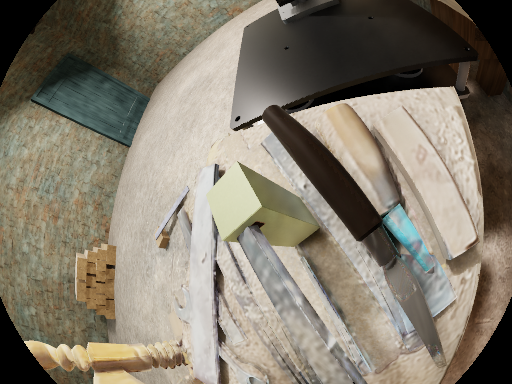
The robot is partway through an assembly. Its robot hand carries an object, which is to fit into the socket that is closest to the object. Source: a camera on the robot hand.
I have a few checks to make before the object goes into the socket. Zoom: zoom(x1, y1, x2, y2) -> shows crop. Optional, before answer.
zoom(190, 180, 310, 300)
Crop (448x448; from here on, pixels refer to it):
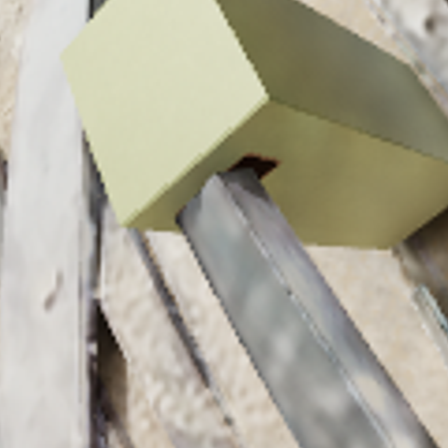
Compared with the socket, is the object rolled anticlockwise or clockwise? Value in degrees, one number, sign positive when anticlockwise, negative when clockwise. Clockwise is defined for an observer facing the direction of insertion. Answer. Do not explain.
16
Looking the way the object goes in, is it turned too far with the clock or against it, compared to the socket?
Against it
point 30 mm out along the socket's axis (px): (311, 352)
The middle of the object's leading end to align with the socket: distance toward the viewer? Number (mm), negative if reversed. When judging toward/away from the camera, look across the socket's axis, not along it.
-3.5
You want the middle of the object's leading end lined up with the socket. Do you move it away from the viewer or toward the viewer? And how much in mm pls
away, 3.5 mm
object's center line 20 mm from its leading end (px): (274, 296)
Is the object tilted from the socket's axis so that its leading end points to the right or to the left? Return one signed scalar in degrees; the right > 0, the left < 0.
-5
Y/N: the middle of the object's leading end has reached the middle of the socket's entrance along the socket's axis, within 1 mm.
yes
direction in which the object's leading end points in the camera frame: [-0.49, -0.70, 0.53]
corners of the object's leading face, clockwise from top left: (210, 166), (249, 161), (210, 211), (171, 218)
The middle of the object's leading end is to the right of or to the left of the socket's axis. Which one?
left
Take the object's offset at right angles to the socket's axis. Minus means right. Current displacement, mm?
3.0 mm
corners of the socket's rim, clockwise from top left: (179, 211), (246, 154), (280, 163), (215, 216)
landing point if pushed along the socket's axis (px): (208, 186)
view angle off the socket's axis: 64°
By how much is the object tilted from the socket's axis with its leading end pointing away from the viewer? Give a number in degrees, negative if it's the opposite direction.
-2
